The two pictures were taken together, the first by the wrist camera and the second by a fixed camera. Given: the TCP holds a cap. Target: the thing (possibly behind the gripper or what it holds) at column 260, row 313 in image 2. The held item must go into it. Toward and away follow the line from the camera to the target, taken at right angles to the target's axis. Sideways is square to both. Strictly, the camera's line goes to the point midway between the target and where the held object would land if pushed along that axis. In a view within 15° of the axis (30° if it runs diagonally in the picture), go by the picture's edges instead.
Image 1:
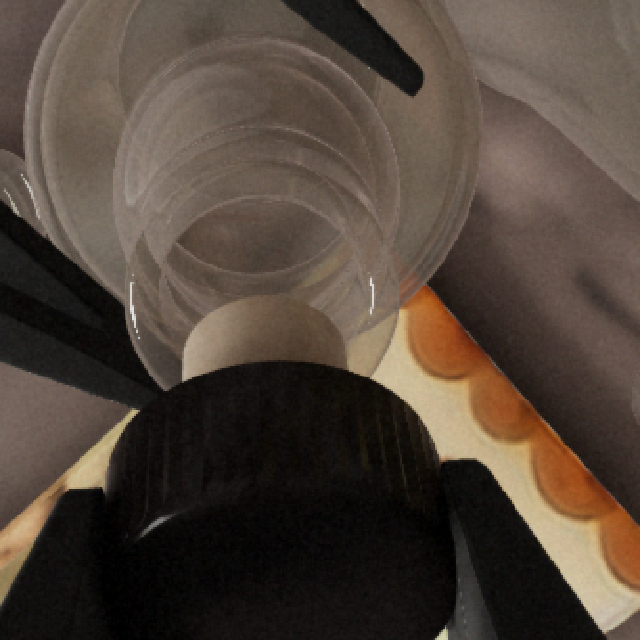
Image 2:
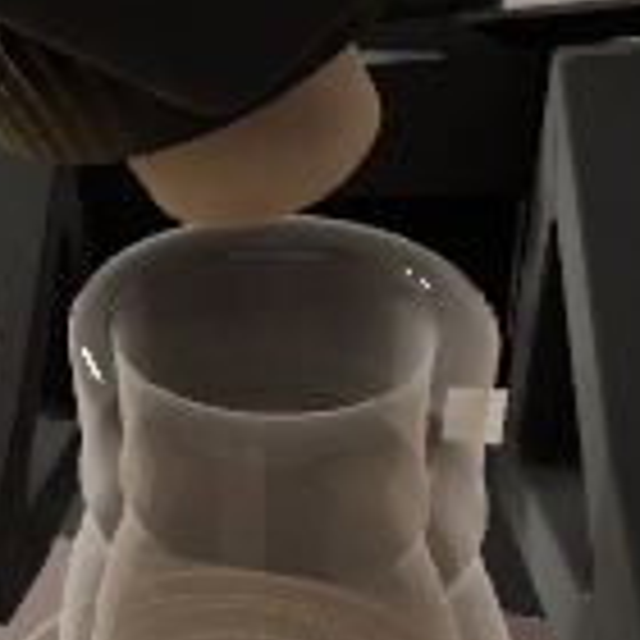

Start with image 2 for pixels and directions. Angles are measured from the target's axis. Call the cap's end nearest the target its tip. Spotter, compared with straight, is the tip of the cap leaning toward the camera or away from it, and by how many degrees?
Away from the camera, 16°

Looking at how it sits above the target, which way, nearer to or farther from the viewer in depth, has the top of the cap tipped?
Toward the viewer

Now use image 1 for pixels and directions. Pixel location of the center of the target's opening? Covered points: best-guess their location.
(262, 302)

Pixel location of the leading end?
(263, 349)

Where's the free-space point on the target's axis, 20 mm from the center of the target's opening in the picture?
(265, 371)

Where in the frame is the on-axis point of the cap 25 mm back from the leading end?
(279, 578)

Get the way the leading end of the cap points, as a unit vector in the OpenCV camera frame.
[-0.04, -0.58, 0.82]

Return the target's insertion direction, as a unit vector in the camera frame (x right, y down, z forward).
[0.00, -0.19, 0.98]

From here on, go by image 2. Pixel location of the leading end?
(260, 151)

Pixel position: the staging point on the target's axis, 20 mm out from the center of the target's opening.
(258, 89)

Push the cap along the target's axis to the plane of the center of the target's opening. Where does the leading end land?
(261, 312)

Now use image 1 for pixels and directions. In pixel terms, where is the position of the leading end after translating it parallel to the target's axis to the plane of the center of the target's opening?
(261, 300)
